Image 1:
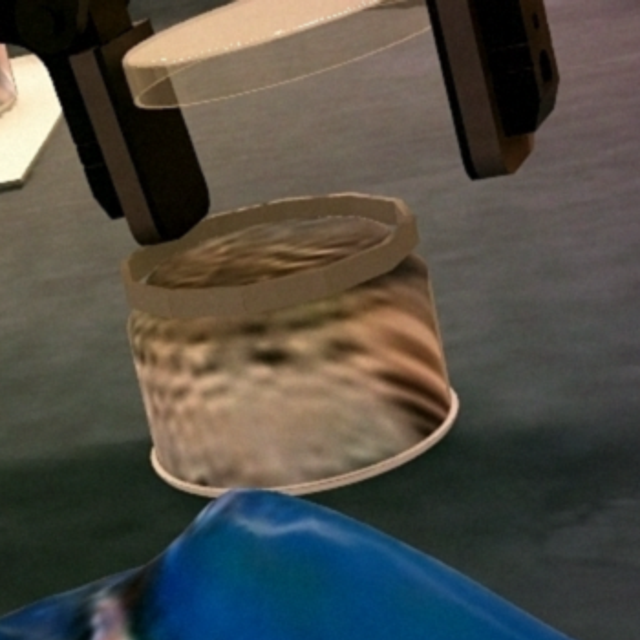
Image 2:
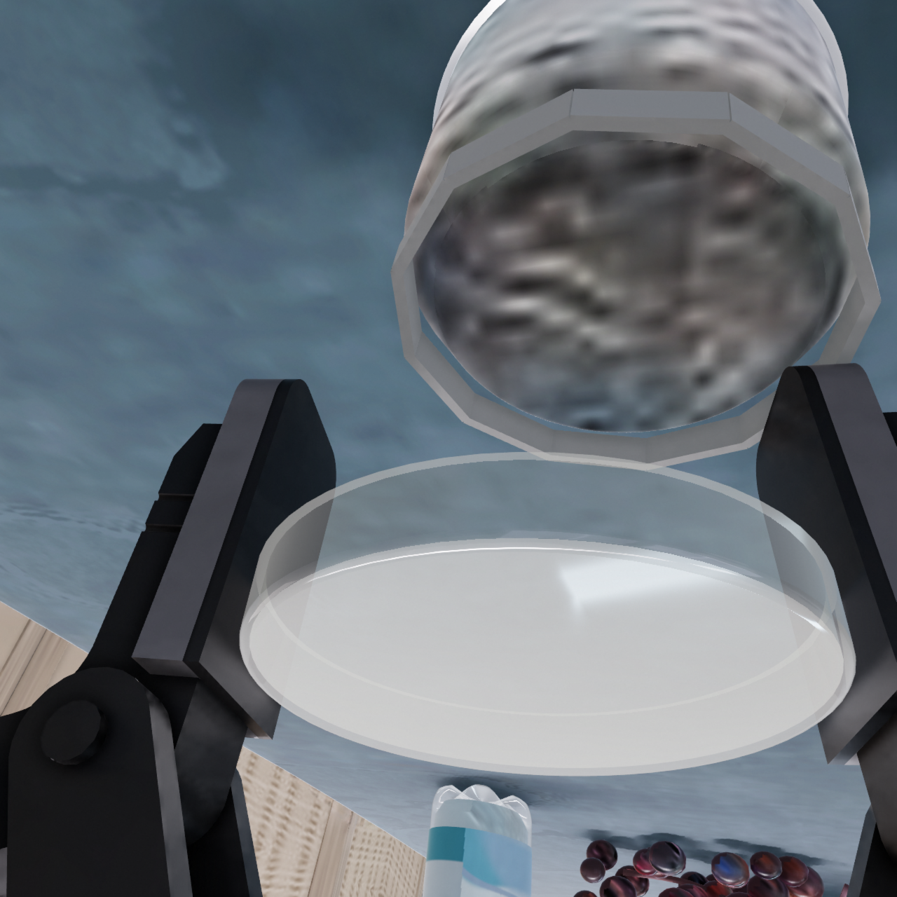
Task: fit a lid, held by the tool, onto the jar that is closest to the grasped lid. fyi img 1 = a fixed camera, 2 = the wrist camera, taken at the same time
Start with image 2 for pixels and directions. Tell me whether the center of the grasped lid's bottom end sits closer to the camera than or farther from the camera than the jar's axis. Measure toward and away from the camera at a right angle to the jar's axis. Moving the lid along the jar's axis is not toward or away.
farther

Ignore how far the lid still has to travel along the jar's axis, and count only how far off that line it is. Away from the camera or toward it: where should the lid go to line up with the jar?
Toward it

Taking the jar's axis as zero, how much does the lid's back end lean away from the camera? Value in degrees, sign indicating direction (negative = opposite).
0

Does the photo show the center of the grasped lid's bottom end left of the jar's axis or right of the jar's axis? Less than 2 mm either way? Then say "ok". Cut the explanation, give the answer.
left

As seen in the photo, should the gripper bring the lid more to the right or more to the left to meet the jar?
It should bring it more to the right.
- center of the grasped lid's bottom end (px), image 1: [295, 50]
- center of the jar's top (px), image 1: [264, 240]
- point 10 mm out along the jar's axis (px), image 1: [252, 185]
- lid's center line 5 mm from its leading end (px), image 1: [287, 23]
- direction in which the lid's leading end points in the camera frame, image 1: [0.31, 0.92, 0.26]
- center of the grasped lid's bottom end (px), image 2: [533, 621]
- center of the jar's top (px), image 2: [616, 332]
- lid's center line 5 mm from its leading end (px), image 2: [533, 666]
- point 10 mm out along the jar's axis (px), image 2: [613, 398]
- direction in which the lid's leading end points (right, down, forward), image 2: [0.08, -0.79, 0.61]
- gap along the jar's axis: 29 mm
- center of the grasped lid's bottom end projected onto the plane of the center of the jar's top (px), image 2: [557, 411]
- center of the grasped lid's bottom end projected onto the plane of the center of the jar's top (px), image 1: [326, 211]

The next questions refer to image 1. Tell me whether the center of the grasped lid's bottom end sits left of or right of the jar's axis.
right

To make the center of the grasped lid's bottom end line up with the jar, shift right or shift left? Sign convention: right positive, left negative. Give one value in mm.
-12
